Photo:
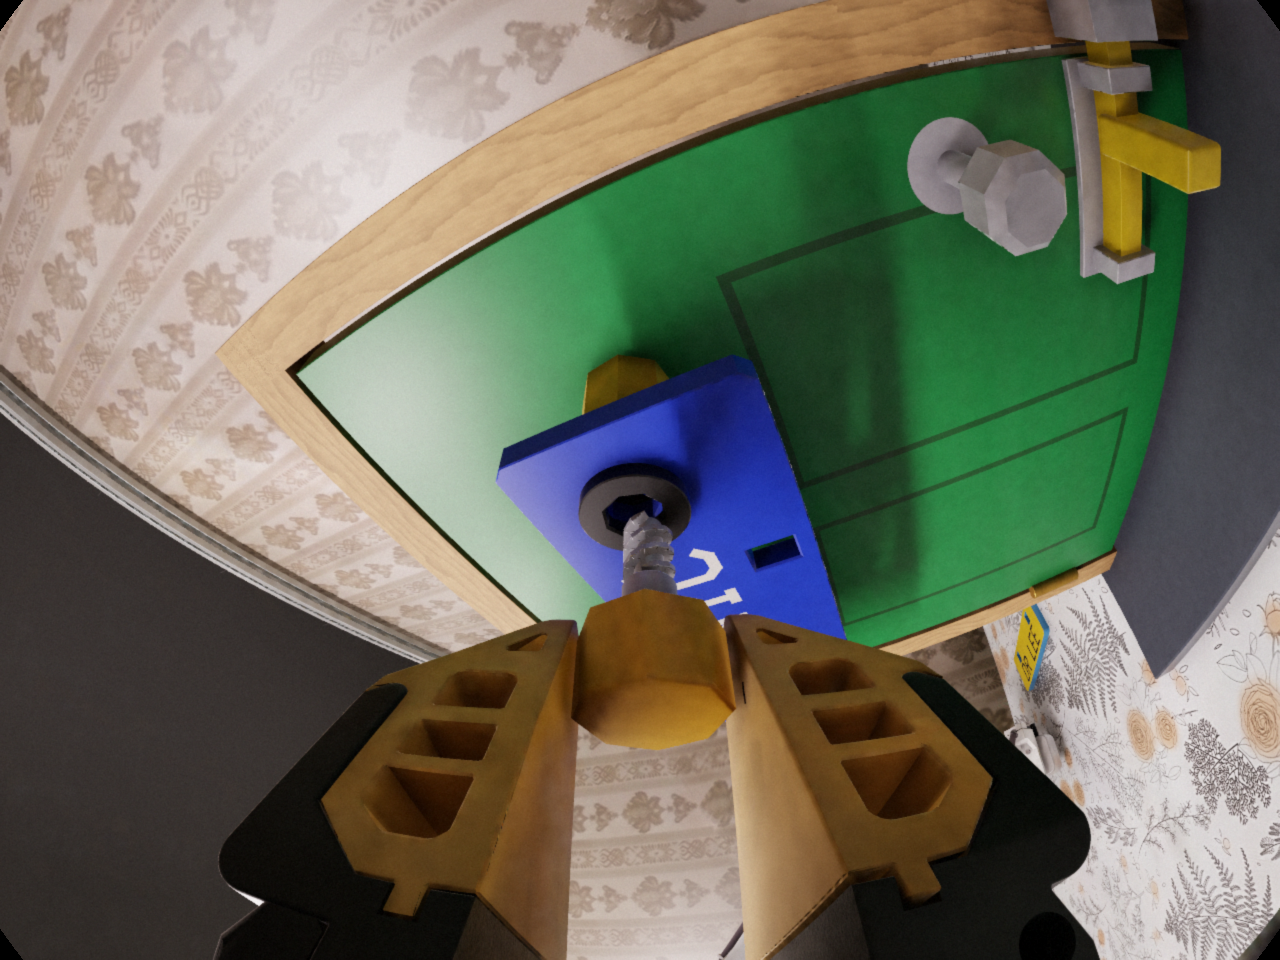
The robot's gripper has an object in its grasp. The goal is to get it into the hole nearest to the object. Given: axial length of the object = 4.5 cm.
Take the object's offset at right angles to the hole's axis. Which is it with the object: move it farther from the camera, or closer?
Move it closer to the camera, 1.5 mm.
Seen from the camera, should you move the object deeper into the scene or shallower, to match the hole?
Shallower
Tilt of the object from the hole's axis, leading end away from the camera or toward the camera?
away
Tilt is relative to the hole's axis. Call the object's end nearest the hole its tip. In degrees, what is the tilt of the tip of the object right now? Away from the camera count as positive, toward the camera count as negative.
+6.3°
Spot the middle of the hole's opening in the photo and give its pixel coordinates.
(634, 516)
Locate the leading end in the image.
(647, 526)
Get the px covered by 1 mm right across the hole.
4.7
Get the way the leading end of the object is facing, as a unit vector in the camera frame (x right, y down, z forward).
[-0.01, -0.60, 0.80]
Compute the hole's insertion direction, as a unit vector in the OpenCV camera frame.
[-0.03, -0.69, 0.73]
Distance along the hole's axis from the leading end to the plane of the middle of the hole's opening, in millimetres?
1.6 mm
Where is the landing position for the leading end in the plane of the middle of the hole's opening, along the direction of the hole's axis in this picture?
(647, 521)
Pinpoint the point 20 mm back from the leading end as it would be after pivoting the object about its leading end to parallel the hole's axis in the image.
(651, 605)
